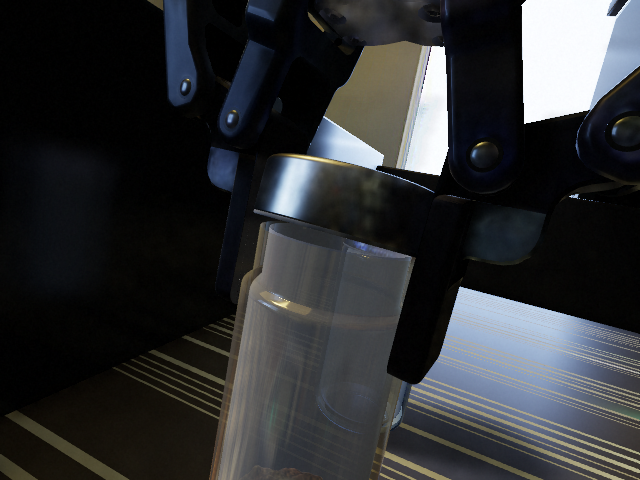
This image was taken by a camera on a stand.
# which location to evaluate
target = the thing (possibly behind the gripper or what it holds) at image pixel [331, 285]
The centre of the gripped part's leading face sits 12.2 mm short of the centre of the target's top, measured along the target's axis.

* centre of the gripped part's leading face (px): (342, 237)
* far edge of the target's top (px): (335, 267)
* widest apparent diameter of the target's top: 173 px
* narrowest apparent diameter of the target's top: 47 px
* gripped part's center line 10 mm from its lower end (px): (353, 197)
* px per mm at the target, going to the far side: 1.1
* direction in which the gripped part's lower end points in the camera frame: [-0.27, 0.96, 0.02]
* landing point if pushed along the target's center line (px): (332, 285)
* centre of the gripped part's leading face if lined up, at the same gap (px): (340, 236)
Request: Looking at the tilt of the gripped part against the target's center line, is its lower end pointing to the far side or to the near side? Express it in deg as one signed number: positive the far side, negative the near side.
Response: -8
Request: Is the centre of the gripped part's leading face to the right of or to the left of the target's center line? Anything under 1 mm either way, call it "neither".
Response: neither
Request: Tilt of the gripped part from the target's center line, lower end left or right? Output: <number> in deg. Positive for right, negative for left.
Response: -4
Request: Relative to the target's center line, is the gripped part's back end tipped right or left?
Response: right
